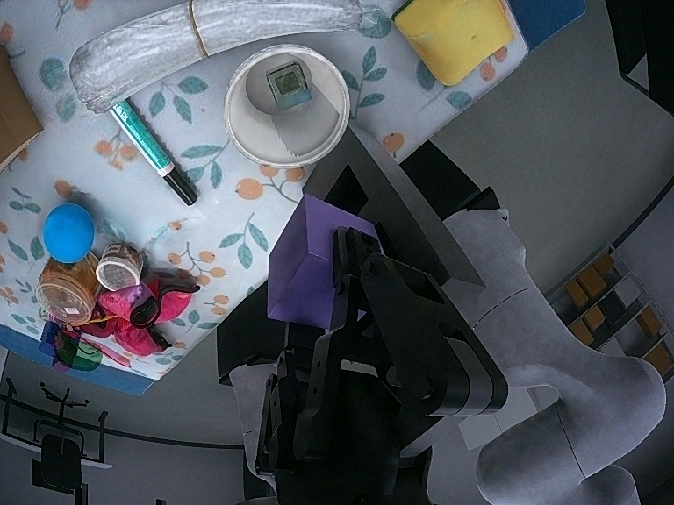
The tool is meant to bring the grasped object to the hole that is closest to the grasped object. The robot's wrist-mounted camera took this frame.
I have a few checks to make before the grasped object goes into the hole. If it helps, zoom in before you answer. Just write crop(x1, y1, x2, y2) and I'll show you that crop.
crop(210, 160, 410, 360)
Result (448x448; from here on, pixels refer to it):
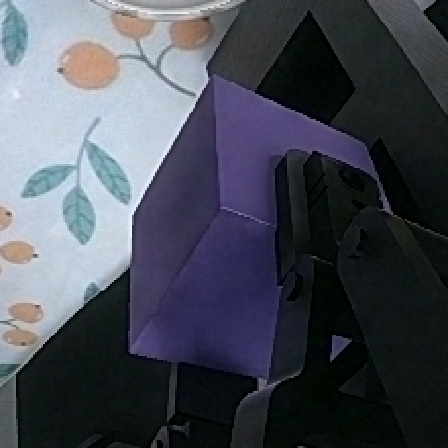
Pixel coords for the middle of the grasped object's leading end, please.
[340, 263]
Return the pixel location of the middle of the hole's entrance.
[355, 267]
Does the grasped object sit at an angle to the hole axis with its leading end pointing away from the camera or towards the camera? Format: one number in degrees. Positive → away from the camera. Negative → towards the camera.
-7
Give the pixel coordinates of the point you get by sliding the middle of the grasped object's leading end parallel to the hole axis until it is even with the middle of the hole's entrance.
[354, 266]
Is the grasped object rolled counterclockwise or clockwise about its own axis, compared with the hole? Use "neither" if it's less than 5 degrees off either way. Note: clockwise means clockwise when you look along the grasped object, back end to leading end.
neither
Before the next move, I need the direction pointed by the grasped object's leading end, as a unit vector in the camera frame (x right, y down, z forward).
[0.86, 0.28, 0.41]
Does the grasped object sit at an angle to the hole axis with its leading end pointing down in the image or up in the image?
Down
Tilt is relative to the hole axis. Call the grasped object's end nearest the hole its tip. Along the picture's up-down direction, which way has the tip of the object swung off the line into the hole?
Downward
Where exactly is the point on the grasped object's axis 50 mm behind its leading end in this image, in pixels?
[168, 211]
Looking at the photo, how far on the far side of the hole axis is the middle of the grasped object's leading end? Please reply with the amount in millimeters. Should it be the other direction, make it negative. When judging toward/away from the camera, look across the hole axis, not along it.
0.3
